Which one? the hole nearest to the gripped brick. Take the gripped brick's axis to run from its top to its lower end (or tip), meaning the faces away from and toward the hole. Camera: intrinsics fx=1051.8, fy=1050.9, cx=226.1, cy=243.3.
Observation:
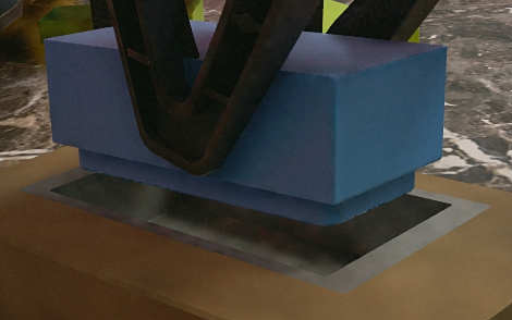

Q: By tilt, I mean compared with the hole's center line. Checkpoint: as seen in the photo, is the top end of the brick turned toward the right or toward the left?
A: right
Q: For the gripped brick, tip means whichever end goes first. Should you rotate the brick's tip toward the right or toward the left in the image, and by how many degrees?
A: Toward the right, 3°
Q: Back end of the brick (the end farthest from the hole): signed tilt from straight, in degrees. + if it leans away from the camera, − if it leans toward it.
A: 3°
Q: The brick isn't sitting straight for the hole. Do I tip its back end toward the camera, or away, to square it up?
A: Toward
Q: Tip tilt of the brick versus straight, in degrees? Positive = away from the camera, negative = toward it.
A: -3°
